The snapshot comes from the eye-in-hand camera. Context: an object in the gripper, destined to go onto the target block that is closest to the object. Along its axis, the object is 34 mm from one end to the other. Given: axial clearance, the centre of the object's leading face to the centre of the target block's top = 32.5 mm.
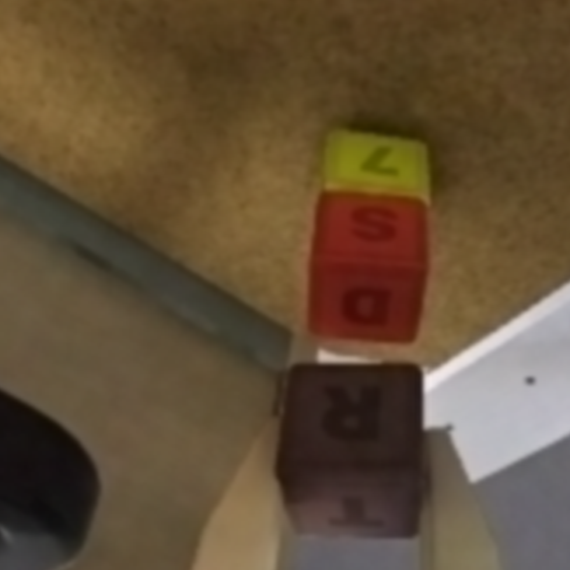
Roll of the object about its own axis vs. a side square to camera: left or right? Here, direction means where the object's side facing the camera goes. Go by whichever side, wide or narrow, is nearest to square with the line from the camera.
Left

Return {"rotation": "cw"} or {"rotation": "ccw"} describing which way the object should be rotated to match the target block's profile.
{"rotation": "cw"}

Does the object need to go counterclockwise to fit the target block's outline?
No

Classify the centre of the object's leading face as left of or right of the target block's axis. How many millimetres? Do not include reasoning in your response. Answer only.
0.3 mm left

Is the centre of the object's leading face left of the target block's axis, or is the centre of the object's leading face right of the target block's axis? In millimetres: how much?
0.3 mm left

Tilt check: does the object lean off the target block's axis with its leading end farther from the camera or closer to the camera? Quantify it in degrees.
2° closer

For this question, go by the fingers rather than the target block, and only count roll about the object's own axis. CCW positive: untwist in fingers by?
-6°

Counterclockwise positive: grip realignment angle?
-6°
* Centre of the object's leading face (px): [358, 396]
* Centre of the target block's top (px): [365, 307]
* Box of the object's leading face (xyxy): [288, 357, 421, 430]
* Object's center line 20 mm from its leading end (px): [354, 461]
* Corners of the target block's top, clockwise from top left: [311, 262], [427, 272], [413, 348], [309, 339]
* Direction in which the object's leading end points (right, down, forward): [0.11, -0.76, 0.64]
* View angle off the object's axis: 55°
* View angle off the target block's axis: 46°
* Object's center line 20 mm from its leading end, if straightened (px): [353, 460]
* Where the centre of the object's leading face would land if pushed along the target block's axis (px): [364, 307]
